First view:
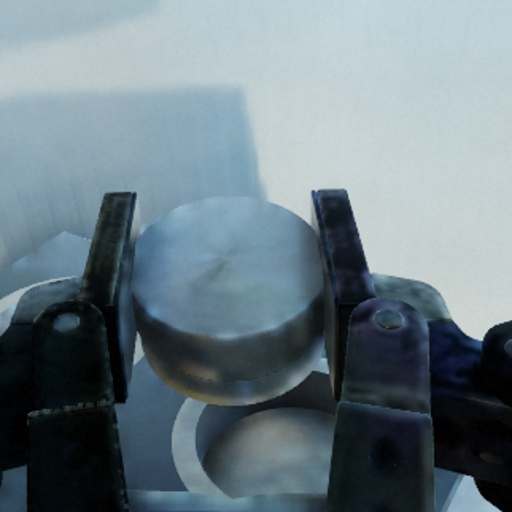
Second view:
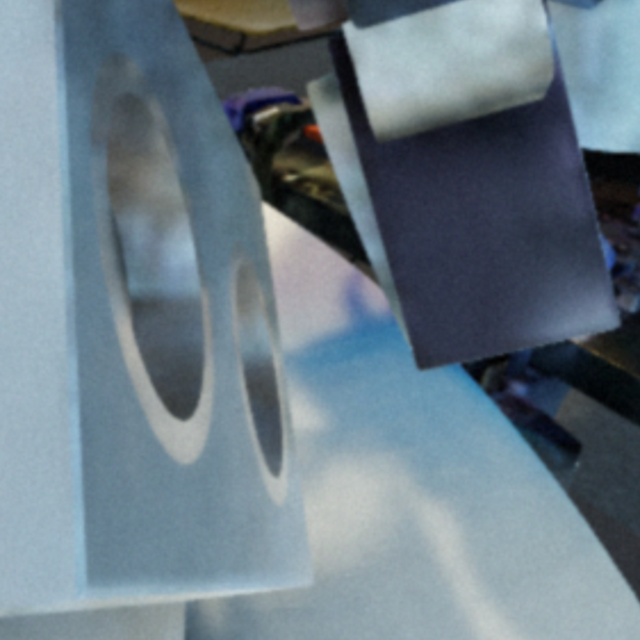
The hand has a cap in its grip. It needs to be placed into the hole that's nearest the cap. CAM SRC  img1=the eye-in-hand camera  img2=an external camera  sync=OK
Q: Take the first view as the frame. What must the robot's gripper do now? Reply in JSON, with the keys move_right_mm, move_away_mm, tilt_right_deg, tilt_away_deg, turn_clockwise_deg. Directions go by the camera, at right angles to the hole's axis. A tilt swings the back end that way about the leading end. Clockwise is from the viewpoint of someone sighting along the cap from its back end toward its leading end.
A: {"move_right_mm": 10.6, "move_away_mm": -2.3, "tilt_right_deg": 0, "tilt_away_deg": 11, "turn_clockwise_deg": 0}
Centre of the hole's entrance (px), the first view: (292, 434)
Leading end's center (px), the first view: (232, 325)
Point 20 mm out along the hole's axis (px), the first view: (287, 350)
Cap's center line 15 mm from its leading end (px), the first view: (226, 269)
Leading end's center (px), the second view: (361, 217)
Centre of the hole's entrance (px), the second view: (162, 254)
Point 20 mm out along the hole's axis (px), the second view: (321, 224)
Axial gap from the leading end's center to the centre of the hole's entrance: 25 mm
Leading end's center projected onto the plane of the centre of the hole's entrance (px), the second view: (180, 250)
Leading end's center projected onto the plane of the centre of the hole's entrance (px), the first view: (241, 427)

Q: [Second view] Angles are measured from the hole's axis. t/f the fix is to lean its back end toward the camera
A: false
